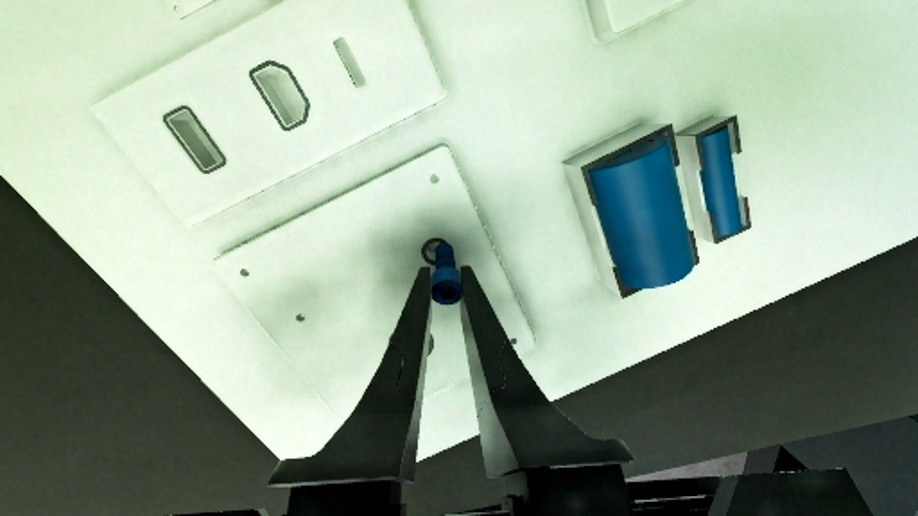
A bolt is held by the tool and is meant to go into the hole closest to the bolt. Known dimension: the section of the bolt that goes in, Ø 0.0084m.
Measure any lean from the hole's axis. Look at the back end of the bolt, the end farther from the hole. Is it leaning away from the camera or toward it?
Away
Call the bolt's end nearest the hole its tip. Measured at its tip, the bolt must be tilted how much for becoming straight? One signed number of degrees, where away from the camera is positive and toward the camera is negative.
+13°
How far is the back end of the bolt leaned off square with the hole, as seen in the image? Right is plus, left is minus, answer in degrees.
-5°
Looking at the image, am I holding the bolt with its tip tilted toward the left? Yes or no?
No
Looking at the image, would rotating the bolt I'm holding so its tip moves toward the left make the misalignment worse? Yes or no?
No
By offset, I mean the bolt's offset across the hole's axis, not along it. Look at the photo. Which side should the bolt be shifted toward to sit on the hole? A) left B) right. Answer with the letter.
A
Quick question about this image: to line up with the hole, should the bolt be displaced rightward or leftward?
It should be displaced leftward.
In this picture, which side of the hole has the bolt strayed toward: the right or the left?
It has strayed toward the right.
